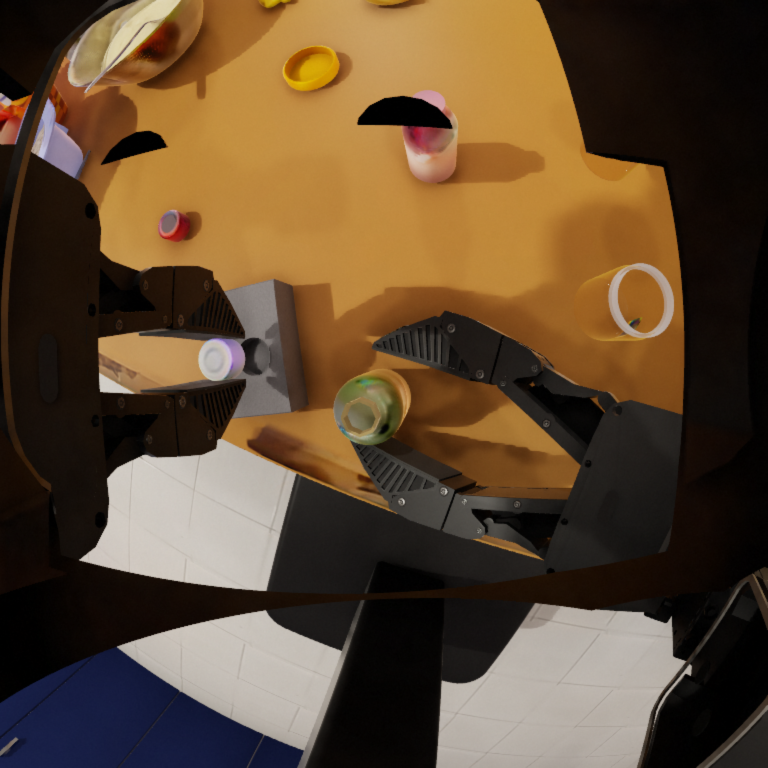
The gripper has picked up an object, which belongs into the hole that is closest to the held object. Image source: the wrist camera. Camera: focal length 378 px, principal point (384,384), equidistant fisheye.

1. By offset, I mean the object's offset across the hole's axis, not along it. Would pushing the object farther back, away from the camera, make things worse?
Yes
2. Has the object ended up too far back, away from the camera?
Yes
